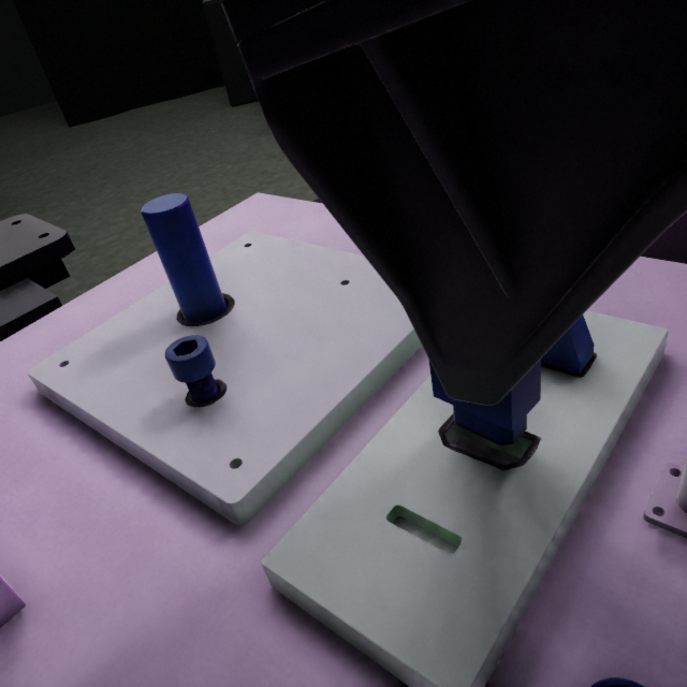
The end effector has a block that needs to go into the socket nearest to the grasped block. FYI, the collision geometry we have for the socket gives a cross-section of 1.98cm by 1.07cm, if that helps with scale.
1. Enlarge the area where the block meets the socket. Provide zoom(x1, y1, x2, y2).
zoom(430, 350, 580, 500)
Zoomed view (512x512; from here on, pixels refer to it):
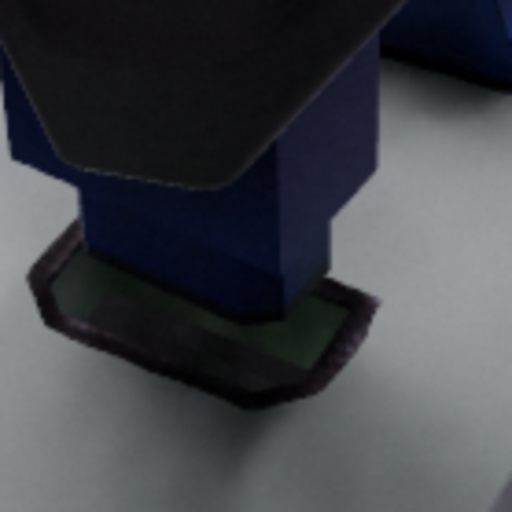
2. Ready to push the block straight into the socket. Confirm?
Not yet. Twist the block 6° anticlockwise, as seen from its top. Then slide it straight in.
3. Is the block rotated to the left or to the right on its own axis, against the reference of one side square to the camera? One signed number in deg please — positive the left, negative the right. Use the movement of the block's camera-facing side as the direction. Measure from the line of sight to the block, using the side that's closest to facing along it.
+35
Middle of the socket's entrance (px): [189, 303]
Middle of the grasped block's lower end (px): [194, 256]
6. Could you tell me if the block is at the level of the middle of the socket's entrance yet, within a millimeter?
No
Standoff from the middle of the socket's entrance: 4.3 mm
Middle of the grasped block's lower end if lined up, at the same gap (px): [187, 261]
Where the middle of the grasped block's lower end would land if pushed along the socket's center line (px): [195, 298]
